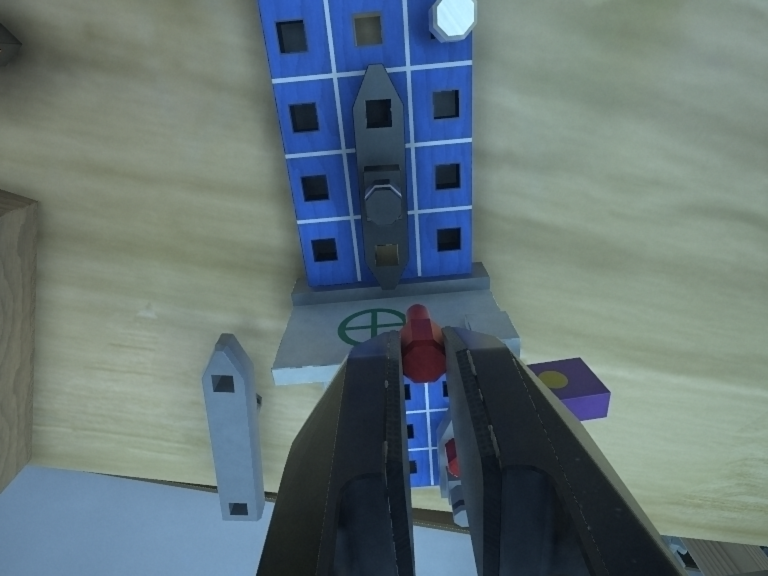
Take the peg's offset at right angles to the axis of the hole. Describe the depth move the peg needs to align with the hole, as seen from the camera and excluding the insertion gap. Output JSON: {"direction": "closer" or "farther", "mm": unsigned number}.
{"direction": "closer", "mm": 4.4}

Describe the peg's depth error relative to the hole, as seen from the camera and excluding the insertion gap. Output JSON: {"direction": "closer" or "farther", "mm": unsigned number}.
{"direction": "farther", "mm": 4.4}

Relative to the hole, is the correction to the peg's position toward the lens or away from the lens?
Toward the lens

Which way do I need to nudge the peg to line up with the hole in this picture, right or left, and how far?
Left, 7.2 mm

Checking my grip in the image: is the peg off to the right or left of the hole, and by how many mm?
Right, 7.2 mm

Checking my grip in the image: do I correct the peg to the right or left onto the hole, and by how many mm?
Left, 7.2 mm

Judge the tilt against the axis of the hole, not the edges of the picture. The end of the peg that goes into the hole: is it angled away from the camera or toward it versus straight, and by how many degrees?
Away from the camera, 4°

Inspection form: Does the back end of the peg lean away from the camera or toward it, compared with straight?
The back end leans 4° toward the camera.
